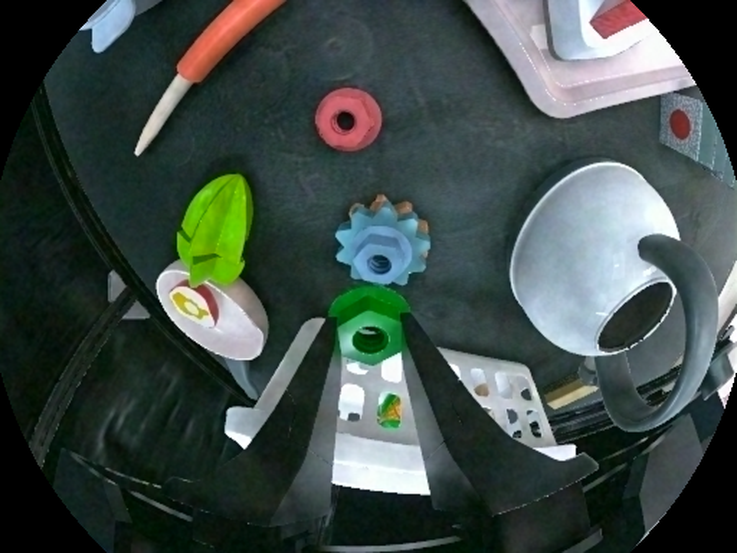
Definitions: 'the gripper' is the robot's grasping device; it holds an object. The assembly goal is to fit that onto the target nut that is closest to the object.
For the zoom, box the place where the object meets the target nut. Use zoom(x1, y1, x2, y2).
zoom(280, 220, 460, 400)
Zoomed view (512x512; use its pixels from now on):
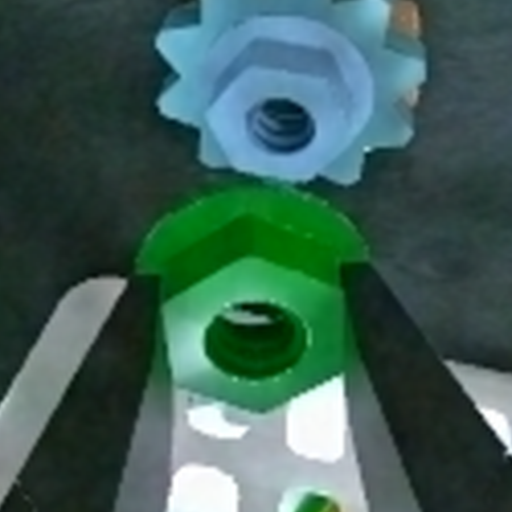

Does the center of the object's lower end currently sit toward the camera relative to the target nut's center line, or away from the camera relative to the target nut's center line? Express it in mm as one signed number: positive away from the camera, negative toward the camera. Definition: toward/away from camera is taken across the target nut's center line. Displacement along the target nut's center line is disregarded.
0.5

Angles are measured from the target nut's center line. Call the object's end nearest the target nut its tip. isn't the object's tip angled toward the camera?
no

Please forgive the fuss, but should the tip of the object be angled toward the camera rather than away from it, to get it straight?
Yes

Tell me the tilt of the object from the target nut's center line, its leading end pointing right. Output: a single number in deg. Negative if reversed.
-7.8

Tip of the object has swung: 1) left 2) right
1

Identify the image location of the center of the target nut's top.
(279, 127)

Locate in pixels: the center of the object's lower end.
(252, 287)

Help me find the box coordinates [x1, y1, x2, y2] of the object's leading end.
[134, 181, 370, 375]

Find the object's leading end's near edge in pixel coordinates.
(266, 182)

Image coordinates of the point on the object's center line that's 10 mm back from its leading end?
(255, 331)

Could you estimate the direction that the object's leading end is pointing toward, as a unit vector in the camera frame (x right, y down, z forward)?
[-0.03, -0.44, 0.90]

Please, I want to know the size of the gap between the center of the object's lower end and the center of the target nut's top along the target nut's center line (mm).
37.1 mm

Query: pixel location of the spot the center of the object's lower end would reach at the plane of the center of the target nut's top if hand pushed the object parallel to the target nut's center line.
(280, 129)

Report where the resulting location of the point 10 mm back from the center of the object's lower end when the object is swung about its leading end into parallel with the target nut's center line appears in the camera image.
(242, 343)
